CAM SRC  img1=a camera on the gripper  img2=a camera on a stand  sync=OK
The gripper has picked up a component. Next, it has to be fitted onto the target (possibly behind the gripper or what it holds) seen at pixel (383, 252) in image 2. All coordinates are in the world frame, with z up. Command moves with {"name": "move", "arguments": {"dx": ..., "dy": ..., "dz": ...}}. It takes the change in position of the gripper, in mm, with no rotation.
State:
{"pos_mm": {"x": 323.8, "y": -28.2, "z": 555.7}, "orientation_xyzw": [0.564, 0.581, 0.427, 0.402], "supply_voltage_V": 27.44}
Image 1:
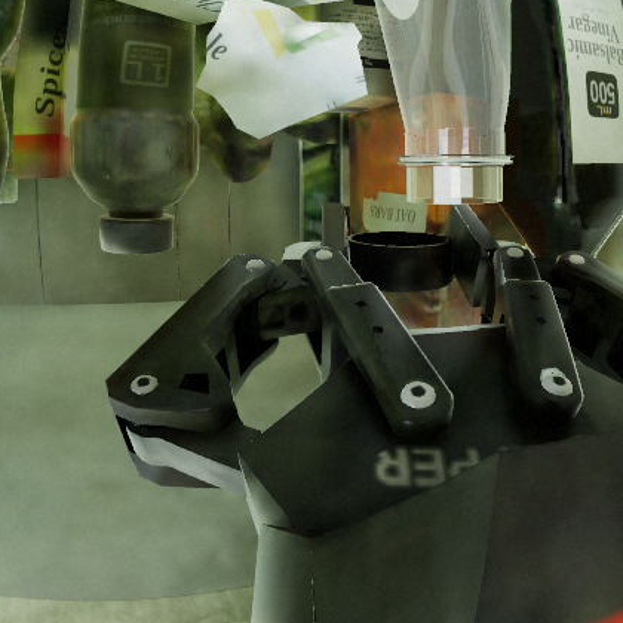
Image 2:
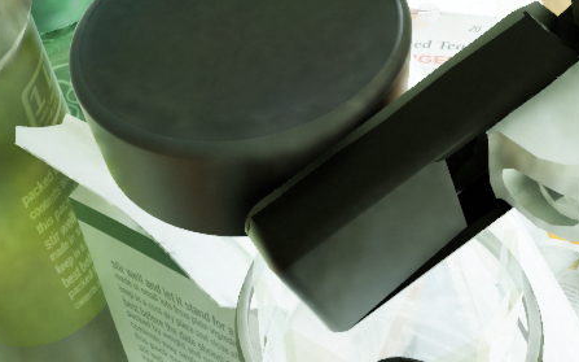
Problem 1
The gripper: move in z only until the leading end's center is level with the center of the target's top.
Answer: {"name": "move", "arguments": {"dx": 0.0, "dy": 0.0, "dz": -13.2}}
